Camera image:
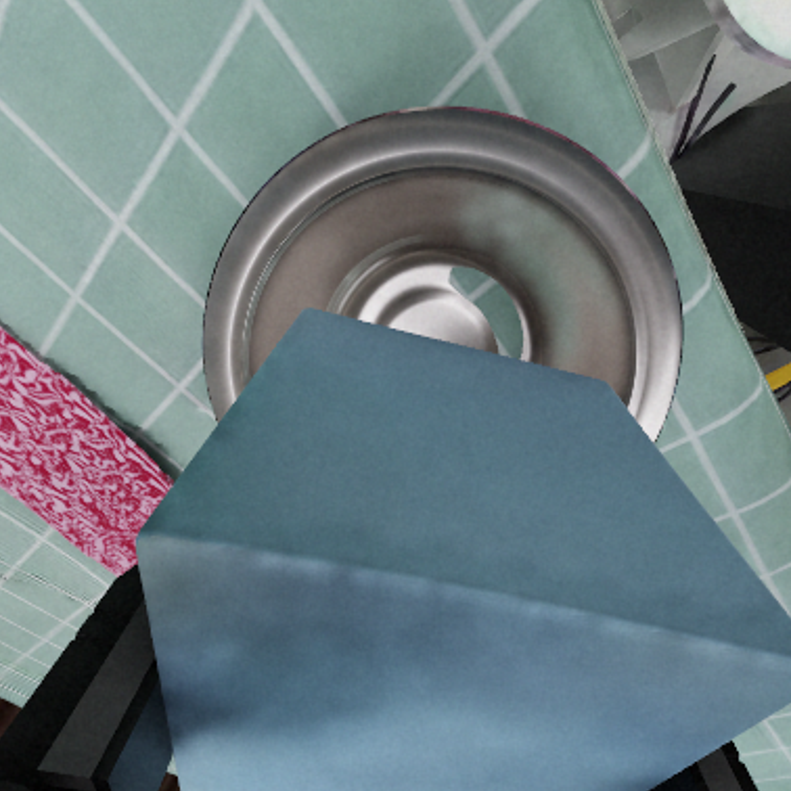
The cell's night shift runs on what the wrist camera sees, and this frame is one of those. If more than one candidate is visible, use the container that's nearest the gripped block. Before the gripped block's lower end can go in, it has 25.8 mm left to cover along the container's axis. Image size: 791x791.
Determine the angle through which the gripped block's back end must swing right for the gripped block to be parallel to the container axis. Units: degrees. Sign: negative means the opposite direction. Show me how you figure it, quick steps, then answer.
Leading end at (418, 476)
50 mm back along its center line: (416, 645)
If it were straight, that would be at (401, 644)
The difference has a component of 15.6 px right
At about 5.84 px/mm, that's 15.6 / 5.84 = 2.7 mm
Its back end leans asin(2.7 / 50) = 3° that way, so its leading end points left
Final answer: -3

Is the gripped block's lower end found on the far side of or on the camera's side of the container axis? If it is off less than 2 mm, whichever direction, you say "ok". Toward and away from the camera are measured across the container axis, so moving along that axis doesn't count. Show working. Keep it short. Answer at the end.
Leading end at (418, 476), container at (427, 410)
Gap along the axis ≈ 25.8 mm
Pushed straight in, it lands at (424, 427)
Its miss has a component of 16.9 px away from the camera
Scale that way ≈ 2.99 px/mm
Offset = 16.9 / 2.99 = 5.7 mm
Final answer: far side

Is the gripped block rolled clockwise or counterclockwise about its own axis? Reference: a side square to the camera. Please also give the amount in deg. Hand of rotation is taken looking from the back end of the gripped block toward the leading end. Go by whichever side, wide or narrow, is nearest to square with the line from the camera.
clockwise, 14°

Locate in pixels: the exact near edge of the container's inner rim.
(457, 118)

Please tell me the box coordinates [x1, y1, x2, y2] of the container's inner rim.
[210, 120, 673, 565]

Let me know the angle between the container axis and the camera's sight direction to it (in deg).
27°

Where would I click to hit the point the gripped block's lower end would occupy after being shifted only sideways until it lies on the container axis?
(422, 458)
